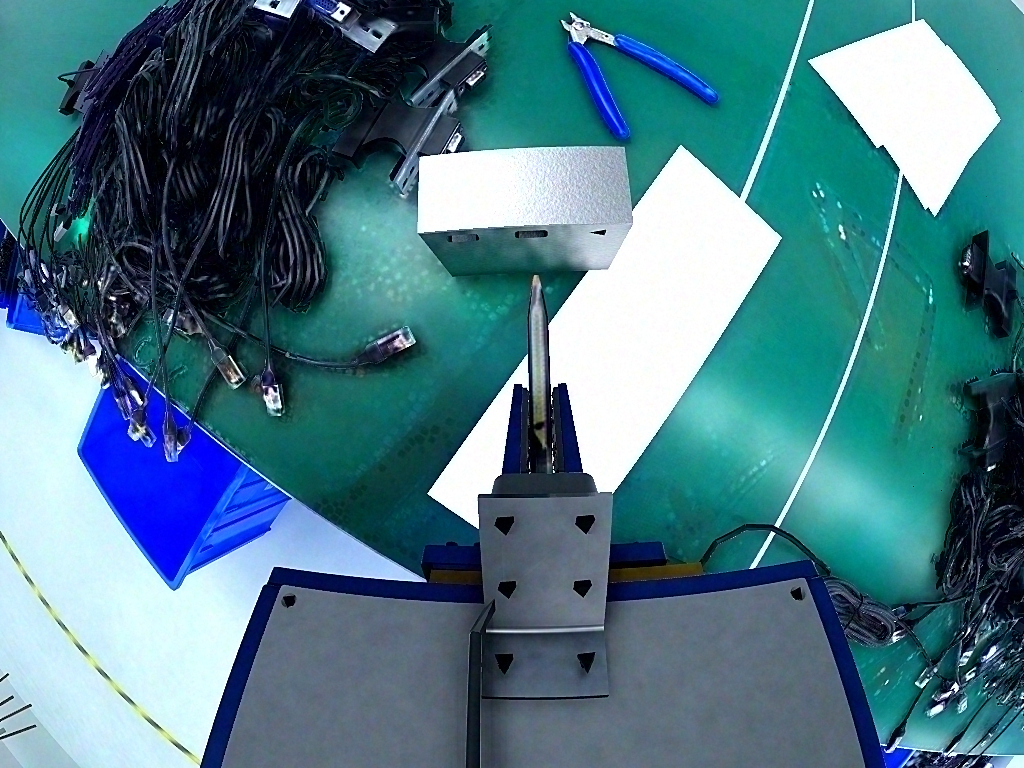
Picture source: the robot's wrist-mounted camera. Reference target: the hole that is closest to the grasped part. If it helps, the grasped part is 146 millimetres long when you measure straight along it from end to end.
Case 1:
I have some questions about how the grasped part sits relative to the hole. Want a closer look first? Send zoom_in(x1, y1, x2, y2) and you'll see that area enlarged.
zoom_in(450, 180, 630, 360)
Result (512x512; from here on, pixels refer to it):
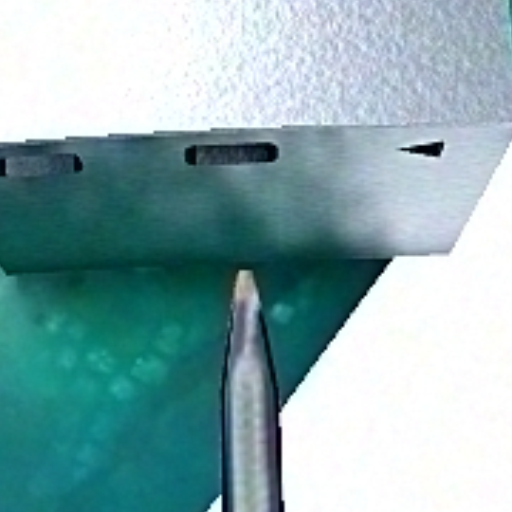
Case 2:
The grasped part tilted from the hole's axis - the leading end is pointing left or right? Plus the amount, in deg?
0°
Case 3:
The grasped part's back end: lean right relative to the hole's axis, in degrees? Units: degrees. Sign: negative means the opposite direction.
0
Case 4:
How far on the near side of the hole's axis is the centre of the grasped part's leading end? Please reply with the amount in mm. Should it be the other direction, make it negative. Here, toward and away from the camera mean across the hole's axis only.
0.8
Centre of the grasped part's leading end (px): (245, 271)
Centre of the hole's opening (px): (231, 154)
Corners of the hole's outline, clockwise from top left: (182, 146), (278, 142), (277, 162), (185, 166)
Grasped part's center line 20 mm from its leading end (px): (249, 391)
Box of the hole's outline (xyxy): [182, 142, 278, 166]
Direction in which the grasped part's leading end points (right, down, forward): [-0.03, -1.00, 0.02]
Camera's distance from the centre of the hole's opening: 22.2 cm
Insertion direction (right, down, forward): [-0.03, -1.00, 0.01]
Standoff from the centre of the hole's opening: 20.7 mm
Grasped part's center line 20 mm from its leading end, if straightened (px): (250, 391)
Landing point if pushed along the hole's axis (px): (239, 152)
